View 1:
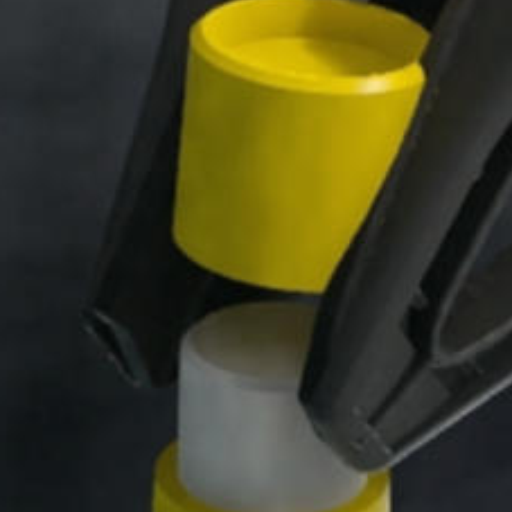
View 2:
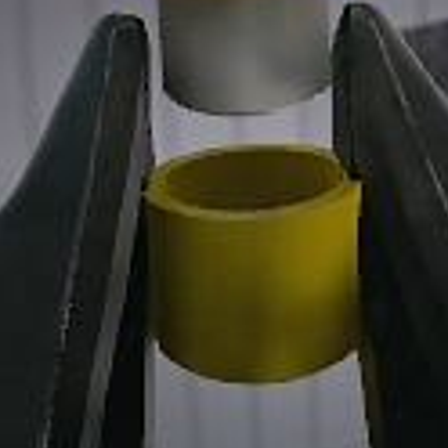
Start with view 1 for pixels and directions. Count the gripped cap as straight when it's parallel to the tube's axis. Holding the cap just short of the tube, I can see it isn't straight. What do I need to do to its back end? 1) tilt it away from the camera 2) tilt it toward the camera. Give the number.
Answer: 2

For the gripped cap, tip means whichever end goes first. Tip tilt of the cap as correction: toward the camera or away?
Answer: As correction, the tip should be tilted 3° away from the camera.

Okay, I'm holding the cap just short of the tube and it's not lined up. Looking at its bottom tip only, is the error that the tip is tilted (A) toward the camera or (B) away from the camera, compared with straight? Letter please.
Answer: A

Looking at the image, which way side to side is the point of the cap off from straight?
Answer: Left

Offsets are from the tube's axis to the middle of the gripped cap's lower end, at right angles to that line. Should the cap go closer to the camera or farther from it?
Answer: Closer

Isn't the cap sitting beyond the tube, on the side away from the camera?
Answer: Yes

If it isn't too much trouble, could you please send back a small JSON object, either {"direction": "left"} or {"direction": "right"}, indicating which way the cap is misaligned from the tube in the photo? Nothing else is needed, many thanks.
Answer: {"direction": "right"}

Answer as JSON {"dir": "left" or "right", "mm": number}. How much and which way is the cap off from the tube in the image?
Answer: {"dir": "right", "mm": 1.9}

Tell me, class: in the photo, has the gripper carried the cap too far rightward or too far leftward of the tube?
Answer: It has carried it too far rightward.
